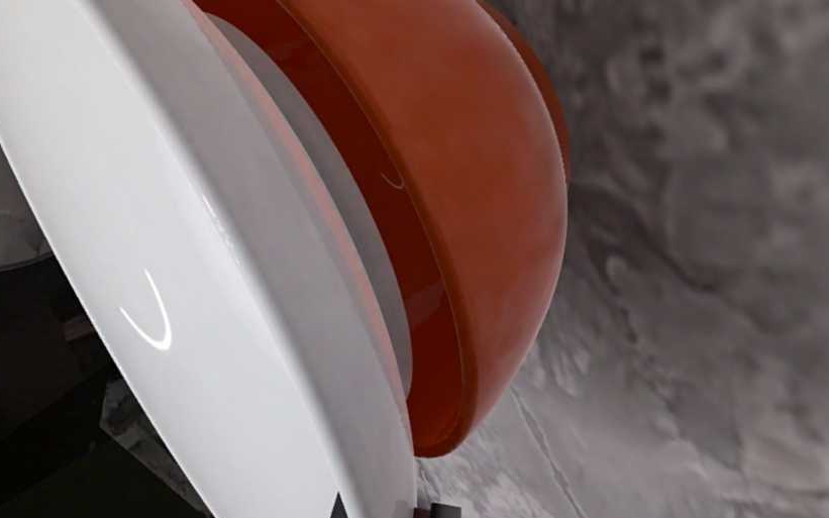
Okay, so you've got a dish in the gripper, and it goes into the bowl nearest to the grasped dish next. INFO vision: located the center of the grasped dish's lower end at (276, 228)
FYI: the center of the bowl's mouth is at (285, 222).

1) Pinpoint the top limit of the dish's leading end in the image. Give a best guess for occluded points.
(169, 26)
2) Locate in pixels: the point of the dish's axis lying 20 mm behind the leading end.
(189, 274)
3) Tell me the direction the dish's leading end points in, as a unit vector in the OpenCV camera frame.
[0.81, -0.48, 0.34]
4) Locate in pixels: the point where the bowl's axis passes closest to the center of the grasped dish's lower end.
(269, 231)
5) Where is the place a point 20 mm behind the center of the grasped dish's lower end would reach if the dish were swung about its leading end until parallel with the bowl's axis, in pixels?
(189, 276)
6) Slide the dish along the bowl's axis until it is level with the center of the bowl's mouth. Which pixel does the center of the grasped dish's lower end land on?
(293, 219)
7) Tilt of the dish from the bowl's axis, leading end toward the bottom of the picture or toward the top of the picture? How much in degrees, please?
Down, 1°
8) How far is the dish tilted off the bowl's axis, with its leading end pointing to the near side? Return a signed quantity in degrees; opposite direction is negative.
0
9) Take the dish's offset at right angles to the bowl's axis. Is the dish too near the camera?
Yes
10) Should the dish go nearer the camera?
No
